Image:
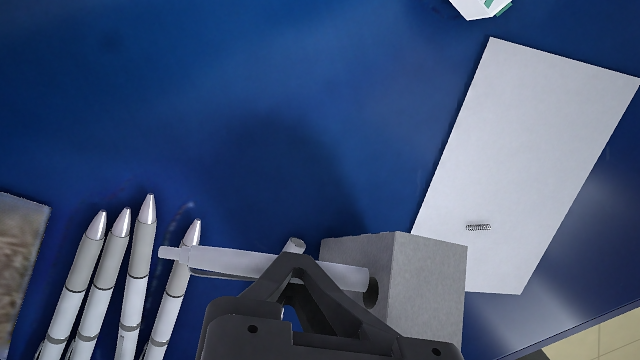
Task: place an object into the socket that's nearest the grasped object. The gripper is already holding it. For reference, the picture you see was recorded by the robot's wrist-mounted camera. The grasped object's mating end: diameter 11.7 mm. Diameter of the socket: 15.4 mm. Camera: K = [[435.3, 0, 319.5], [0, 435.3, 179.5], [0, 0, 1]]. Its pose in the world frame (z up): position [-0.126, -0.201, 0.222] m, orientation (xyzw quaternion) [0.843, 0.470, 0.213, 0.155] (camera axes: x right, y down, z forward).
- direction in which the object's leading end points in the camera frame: [0.97, 0.17, 0.19]

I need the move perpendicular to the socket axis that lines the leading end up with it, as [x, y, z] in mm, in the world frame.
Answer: [1.6, -1.9, 5.8]

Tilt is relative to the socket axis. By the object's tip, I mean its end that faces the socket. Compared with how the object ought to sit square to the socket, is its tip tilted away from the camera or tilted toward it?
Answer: Toward it

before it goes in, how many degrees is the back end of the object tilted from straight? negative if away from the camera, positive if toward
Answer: -10°
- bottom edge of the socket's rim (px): (368, 309)

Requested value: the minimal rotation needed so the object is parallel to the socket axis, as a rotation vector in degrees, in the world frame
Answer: [-5, 5, -7]
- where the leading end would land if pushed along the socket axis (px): (368, 280)
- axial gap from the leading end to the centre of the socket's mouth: 2 mm
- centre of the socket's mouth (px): (370, 292)

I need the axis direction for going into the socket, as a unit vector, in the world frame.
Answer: [0.76, 0.65, 0.00]
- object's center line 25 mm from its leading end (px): (315, 273)

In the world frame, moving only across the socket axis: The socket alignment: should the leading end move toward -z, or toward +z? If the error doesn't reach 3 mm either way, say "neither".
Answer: +z
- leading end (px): (365, 280)
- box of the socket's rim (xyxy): [362, 276, 378, 309]

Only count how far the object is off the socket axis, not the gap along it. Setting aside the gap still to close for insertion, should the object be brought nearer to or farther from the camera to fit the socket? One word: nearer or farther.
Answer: nearer
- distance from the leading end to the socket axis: 6 mm
